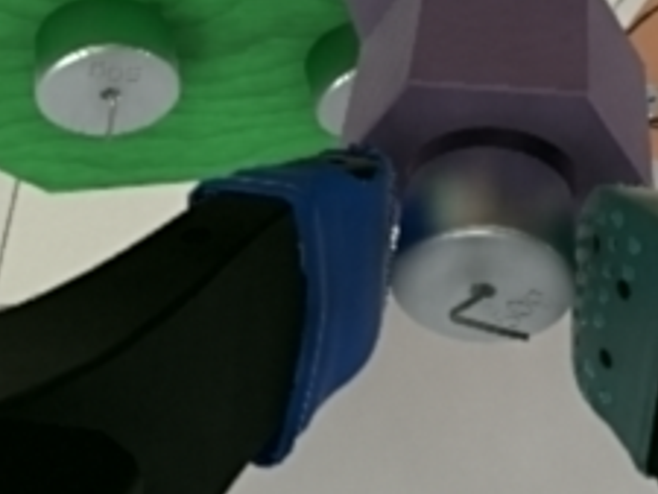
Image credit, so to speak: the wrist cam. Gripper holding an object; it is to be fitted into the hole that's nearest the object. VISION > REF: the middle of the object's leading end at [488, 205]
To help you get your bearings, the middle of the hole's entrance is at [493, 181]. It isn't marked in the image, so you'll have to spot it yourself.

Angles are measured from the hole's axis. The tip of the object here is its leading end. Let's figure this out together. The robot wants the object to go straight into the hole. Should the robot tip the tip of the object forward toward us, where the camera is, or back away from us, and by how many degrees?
Forward toward us, 8.0 degrees.
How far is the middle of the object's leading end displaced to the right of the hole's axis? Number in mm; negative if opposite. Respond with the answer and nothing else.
-0.4
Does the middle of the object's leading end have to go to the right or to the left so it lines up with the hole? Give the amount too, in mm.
0.4 mm right
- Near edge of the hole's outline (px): [497, 127]
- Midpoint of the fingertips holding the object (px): [487, 214]
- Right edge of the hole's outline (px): [579, 187]
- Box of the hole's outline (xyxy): [407, 126, 579, 228]
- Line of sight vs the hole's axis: 54.6°
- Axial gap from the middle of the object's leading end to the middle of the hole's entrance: 4.6 mm
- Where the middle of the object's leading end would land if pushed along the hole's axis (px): [490, 179]
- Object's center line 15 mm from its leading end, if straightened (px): [480, 301]
